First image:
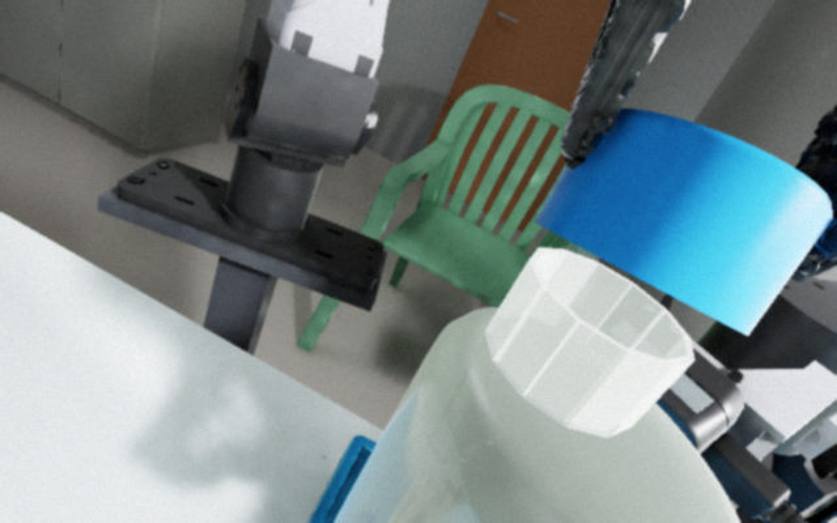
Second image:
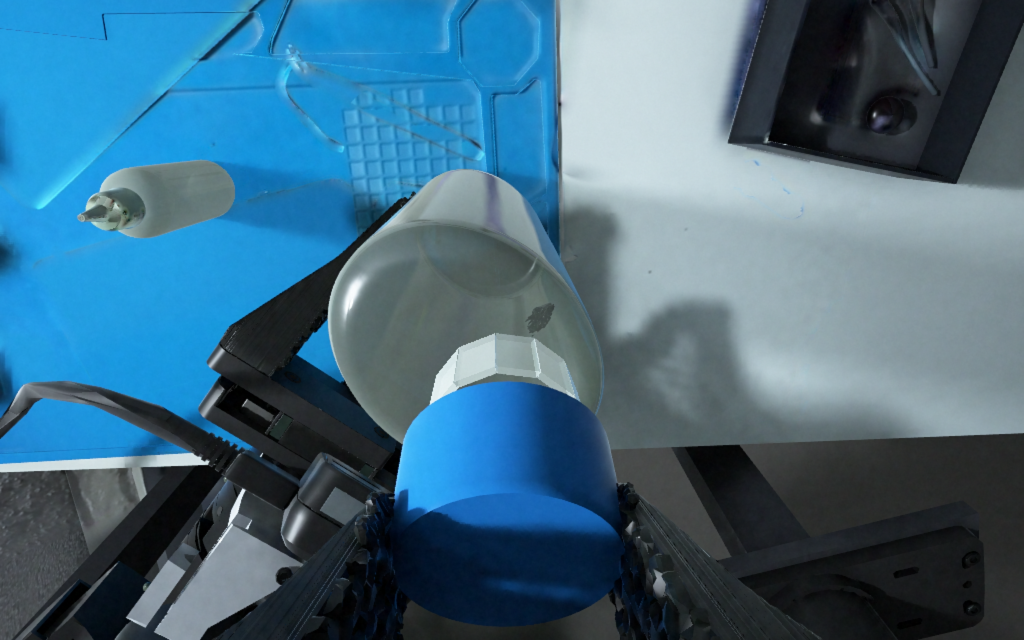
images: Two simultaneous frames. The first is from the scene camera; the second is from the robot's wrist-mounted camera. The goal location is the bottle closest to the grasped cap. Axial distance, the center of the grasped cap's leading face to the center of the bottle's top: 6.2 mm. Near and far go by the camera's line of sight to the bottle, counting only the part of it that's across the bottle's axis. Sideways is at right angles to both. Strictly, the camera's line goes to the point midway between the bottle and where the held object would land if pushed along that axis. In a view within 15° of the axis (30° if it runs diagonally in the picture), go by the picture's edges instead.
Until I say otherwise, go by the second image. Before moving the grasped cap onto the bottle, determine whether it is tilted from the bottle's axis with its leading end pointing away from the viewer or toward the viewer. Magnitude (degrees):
17° toward

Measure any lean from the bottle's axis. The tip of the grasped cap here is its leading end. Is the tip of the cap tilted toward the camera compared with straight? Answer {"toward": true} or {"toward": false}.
{"toward": true}

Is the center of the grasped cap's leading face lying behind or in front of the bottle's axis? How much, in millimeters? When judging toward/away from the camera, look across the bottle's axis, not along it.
0.3 mm in front

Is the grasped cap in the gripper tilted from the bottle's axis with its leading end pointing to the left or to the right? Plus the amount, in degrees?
1° right

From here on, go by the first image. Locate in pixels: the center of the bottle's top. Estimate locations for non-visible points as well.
(610, 299)

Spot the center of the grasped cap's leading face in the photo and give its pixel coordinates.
(631, 273)

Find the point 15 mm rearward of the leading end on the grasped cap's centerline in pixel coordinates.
(680, 196)

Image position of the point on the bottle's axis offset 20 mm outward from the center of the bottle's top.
(681, 205)

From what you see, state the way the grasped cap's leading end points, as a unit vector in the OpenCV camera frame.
[-0.46, 0.87, 0.19]

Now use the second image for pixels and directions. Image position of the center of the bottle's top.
(506, 443)

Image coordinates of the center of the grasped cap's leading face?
(506, 459)

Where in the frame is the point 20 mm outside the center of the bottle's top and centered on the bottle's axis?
(509, 508)

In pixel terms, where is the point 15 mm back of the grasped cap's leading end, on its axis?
(507, 530)

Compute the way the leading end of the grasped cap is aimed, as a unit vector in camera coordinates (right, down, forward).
[-0.02, -0.58, 0.81]

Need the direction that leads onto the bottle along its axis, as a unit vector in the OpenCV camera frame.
[-0.03, -0.32, 0.95]

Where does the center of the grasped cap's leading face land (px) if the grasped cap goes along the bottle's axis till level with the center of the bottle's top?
(505, 441)

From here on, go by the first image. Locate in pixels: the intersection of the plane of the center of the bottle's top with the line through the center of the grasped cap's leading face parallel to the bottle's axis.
(611, 300)

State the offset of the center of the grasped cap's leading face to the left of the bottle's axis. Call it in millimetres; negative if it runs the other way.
-0.3
